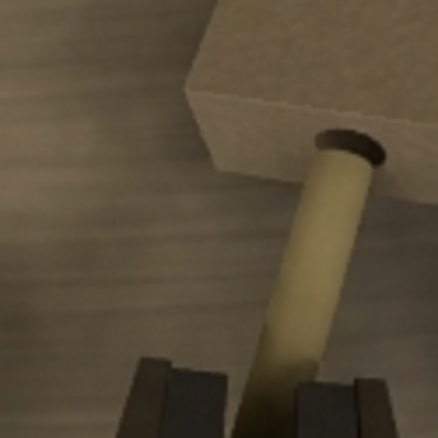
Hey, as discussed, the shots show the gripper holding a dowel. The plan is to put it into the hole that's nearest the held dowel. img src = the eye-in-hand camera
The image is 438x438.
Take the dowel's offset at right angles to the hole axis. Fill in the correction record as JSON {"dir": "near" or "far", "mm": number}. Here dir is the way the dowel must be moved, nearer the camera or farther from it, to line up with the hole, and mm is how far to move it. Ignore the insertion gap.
{"dir": "near", "mm": 2.5}
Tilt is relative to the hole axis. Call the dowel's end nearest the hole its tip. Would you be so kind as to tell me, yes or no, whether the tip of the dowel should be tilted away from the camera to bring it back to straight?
Yes
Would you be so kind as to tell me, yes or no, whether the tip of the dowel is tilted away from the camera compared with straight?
No
